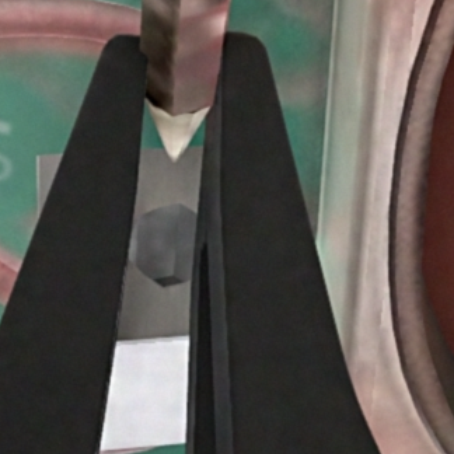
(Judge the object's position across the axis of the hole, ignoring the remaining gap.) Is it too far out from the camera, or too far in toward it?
Too far out from the camera, 3 mm.
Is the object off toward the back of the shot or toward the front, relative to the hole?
Toward the back
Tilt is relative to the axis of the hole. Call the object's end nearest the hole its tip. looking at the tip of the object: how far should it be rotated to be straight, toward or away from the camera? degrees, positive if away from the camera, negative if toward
+7°
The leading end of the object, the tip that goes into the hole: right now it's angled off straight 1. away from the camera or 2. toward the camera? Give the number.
2
